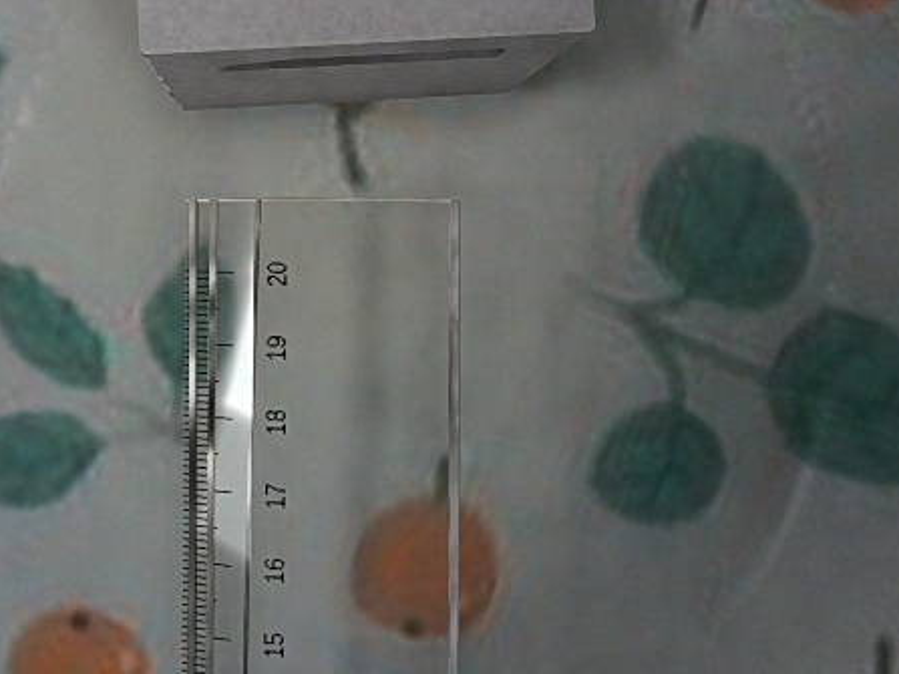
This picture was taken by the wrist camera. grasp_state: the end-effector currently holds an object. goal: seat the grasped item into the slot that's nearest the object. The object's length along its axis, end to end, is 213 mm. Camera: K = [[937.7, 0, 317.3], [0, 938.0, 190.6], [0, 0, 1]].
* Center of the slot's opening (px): (361, 60)
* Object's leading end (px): (320, 196)
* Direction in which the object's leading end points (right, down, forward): [0.00, -1.00, 0.02]
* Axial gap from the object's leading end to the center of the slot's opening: 19.8 mm
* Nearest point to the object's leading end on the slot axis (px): (370, 196)
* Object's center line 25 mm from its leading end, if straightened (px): (331, 382)
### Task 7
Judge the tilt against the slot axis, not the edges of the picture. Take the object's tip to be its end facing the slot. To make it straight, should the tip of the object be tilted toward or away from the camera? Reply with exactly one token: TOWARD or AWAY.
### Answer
AWAY
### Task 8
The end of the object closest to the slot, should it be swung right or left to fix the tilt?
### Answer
It should be swung left.
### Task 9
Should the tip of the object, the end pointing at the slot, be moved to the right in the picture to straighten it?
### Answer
No
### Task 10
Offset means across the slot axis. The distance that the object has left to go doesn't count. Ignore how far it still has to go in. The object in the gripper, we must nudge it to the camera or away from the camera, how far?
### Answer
Away from the camera, 7.7 mm.
